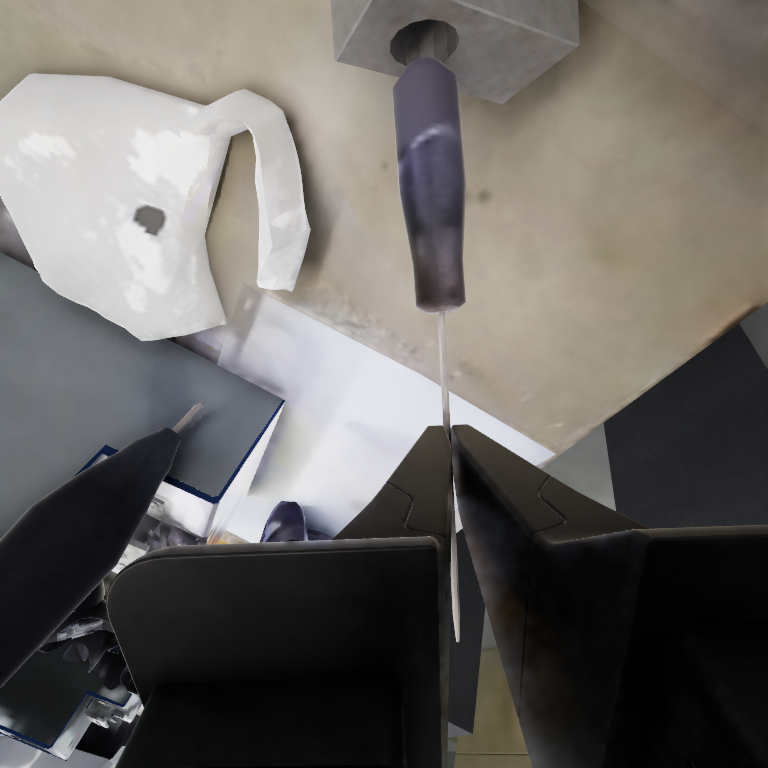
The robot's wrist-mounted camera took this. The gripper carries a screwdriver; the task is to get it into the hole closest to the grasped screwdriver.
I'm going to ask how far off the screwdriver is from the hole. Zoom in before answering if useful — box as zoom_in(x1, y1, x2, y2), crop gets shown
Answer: zoom_in(230, 0, 580, 350)
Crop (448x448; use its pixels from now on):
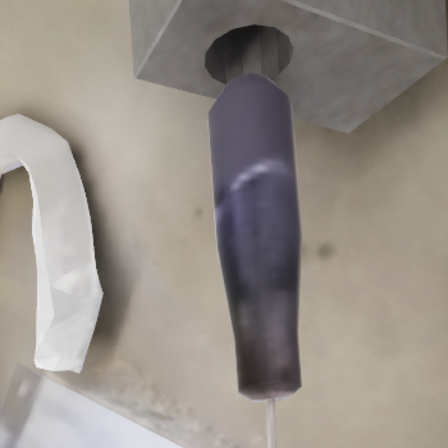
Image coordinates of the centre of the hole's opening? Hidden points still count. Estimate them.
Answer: [248, 57]
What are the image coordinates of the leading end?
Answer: [248, 91]
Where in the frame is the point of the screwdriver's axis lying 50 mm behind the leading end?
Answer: [266, 358]
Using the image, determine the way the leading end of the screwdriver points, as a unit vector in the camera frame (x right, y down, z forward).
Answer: [-0.07, -1.00, 0.01]
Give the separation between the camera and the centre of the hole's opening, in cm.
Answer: 13.6 cm
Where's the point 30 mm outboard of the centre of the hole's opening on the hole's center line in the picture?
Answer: [257, 222]
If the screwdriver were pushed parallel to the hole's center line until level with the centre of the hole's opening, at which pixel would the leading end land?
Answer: [246, 57]
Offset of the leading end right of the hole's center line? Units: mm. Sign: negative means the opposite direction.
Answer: -0.4
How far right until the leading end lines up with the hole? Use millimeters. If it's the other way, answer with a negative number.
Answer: 0.4
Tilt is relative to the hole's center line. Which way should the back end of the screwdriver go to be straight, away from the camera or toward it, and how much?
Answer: Away from the camera, 4 degrees.
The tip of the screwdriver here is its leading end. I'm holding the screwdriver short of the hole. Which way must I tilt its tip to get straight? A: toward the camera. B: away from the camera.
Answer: A
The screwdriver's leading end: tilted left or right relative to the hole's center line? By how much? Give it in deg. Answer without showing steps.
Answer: left, 1°
